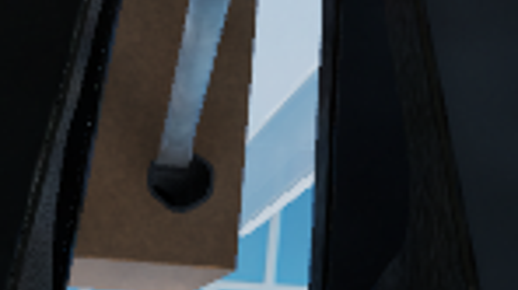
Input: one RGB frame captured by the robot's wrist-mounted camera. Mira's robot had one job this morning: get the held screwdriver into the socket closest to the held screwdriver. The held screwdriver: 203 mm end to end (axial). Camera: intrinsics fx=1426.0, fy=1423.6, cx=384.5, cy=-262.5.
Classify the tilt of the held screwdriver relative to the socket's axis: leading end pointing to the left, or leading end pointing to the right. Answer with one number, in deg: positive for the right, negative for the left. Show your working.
Leading end at [170, 170]
50 mm back along its center line: [193, 67]
If it were straight, that would be at [239, 109]
The difference has a component of 47.0 px to the left
At about 6.75 px/mm, that's 47.0 / 6.75 = 7.0 mm
Its back end leans asin(7.0 / 50) = 8° that way, so its leading end points to the right
Answer: 8

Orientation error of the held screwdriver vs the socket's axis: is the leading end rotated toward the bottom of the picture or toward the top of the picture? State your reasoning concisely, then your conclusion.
Leading end at [170, 170]
50 mm back along its center line: [193, 67]
If it were straight, that would be at [239, 109]
The difference has a component of 40.1 px toward the top of the picture
At about 6.88 px/mm, that's 40.1 / 6.88 = 5.8 mm
Its back end leans asin(5.8 / 50) = 7° that way, so its leading end points toward the bottom of the picture
Answer: down
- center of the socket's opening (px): [181, 178]
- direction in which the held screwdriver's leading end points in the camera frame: [-0.19, 0.55, 0.81]
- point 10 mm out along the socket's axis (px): [193, 168]

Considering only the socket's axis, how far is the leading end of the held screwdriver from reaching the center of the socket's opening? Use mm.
Can't tell exactly when looking along the axis: about 0 to 7 mm. A side view would settle it.
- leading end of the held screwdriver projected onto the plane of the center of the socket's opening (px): [167, 173]
